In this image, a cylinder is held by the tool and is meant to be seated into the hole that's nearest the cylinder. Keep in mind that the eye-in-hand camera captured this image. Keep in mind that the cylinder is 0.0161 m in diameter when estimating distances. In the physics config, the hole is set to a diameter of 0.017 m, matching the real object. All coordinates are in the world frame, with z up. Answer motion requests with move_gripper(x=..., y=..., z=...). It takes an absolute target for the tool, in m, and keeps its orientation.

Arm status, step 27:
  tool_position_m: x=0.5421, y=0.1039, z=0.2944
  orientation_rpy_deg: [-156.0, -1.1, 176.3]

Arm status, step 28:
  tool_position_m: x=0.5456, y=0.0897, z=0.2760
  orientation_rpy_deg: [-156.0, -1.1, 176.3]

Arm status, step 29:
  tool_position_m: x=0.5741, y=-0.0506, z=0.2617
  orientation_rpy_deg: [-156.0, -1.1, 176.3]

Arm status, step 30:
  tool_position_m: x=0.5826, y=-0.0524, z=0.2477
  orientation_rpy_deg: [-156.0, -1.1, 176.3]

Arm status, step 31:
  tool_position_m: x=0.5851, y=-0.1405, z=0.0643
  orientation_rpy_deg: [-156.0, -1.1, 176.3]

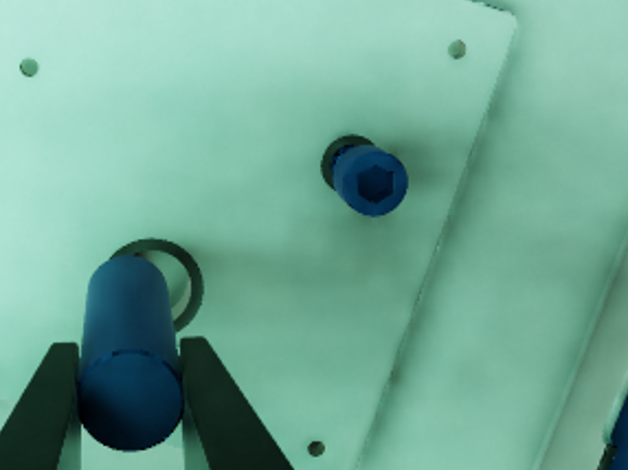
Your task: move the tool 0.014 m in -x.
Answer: move_gripper(x=0.5711, y=-0.1405, z=0.0643)
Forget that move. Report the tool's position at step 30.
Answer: x=0.5826, y=-0.0524, z=0.2477
